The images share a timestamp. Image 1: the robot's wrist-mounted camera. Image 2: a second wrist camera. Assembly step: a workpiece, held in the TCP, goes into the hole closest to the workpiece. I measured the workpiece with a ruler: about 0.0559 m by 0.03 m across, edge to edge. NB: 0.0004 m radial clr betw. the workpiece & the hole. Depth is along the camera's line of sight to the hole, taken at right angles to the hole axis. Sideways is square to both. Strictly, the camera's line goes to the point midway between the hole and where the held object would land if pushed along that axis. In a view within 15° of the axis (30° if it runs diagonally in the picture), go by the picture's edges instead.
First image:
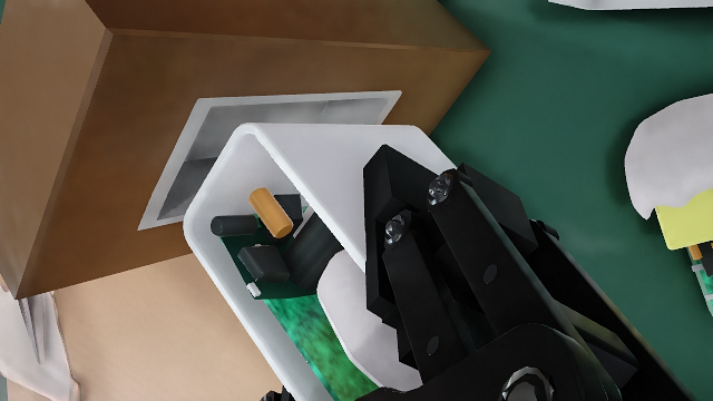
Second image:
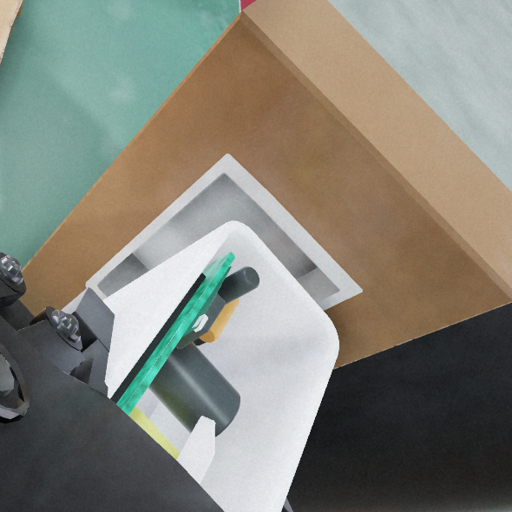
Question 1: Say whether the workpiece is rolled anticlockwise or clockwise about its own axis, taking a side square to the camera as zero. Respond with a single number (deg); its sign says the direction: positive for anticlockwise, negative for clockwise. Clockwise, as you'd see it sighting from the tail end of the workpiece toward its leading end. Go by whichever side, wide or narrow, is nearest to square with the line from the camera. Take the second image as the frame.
-19.7

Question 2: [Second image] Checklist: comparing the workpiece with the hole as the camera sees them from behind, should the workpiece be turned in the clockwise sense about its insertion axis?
No

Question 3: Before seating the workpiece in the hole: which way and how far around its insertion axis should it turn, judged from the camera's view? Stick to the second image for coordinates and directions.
counterclockwise 4.3°

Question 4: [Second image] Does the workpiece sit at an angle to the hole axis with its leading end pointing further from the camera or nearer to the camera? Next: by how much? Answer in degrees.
1.2° further

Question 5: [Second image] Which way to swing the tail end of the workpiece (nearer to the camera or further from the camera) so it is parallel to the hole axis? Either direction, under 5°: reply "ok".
ok
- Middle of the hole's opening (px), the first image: [284, 153]
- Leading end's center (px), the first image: [306, 166]
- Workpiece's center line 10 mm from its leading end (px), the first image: [333, 198]
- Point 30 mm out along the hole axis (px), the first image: [365, 250]
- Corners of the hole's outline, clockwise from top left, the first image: [209, 106], [391, 97], [332, 183], [154, 221]
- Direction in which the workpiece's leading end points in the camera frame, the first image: [-0.60, -0.71, 0.37]
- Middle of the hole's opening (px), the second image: [199, 287]
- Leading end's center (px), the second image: [196, 318]
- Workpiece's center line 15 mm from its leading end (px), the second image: [159, 372]
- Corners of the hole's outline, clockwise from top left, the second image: [95, 285], [224, 170], [342, 289], [181, 371]
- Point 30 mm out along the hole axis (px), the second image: [122, 394]
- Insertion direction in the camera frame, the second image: [0.47, -0.50, 0.73]
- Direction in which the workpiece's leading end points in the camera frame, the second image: [0.45, -0.49, 0.75]
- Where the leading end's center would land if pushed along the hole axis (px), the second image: [211, 295]
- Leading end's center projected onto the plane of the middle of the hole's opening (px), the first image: [287, 143]
